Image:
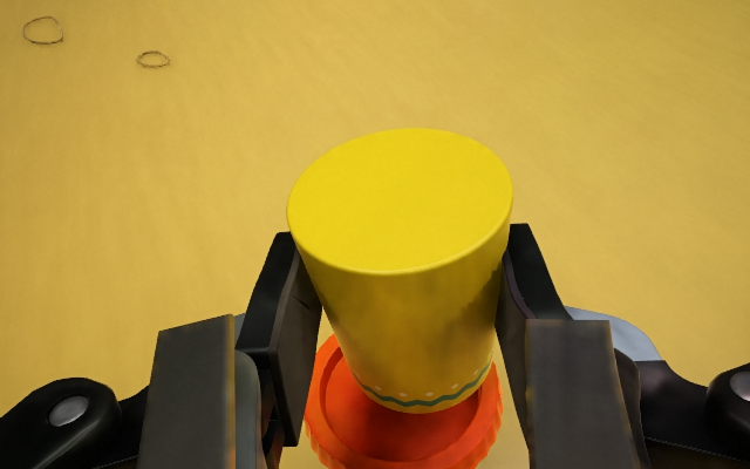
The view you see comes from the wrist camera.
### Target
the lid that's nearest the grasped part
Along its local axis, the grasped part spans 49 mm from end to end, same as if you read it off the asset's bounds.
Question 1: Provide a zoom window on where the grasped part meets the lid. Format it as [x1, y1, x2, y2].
[190, 49, 610, 469]
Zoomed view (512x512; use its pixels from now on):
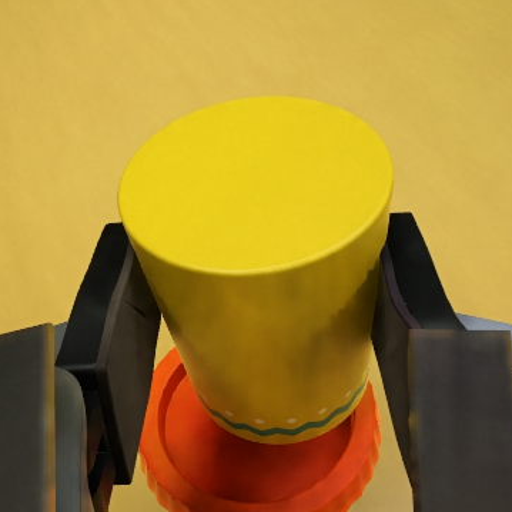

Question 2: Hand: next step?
Shift the grasped part 6.0 mm left and 3.7 mm toward the camera. Then guide it straight in.

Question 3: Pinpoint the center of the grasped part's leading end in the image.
(280, 366)

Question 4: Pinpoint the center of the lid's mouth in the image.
(254, 407)

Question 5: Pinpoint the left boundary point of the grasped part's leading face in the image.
(193, 377)

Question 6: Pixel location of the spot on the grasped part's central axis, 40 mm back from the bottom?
(258, 215)

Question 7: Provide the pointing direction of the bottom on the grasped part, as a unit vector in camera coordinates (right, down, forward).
[0.14, 0.73, 0.67]

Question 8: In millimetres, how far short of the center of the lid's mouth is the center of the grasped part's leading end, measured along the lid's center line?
7.6 mm

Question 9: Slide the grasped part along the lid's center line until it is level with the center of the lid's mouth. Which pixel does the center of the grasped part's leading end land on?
(282, 388)

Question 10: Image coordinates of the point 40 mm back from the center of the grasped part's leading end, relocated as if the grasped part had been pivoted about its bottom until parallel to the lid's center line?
(265, 217)
